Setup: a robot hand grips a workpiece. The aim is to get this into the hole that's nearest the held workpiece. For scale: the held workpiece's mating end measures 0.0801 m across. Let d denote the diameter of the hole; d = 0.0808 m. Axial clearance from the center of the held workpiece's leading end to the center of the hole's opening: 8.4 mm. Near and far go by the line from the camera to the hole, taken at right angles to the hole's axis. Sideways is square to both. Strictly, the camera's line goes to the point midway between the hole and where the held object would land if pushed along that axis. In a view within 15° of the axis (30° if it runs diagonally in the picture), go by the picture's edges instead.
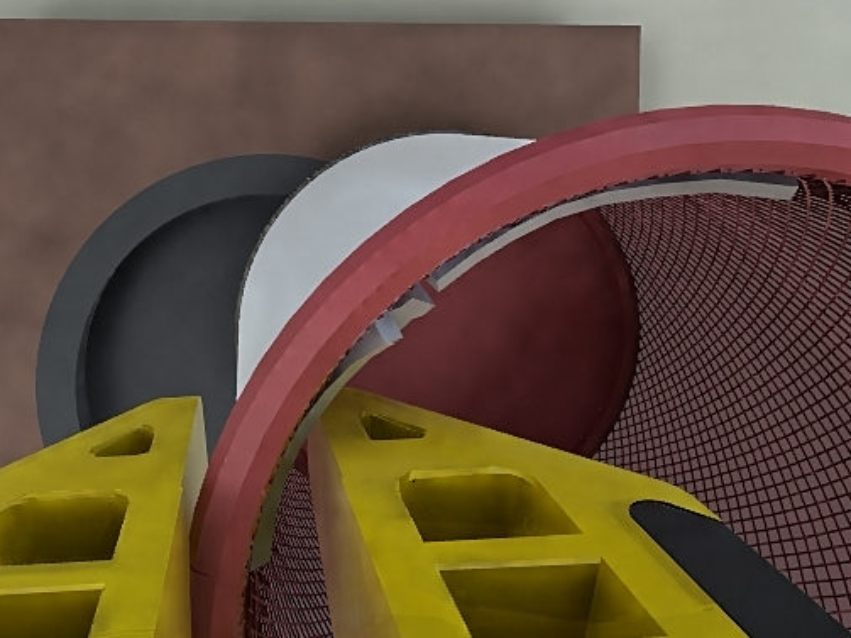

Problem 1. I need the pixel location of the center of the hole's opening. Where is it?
[267, 387]
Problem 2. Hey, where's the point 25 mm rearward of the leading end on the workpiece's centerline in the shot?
[473, 372]
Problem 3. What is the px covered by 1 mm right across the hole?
4.8
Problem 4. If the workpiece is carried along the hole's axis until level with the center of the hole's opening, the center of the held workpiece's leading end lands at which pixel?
[426, 321]
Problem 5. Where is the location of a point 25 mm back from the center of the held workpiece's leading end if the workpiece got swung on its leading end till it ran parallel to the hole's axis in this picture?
[472, 363]
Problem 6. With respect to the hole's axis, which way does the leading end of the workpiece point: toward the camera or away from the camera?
Toward
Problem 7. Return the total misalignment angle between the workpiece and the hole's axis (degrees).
3
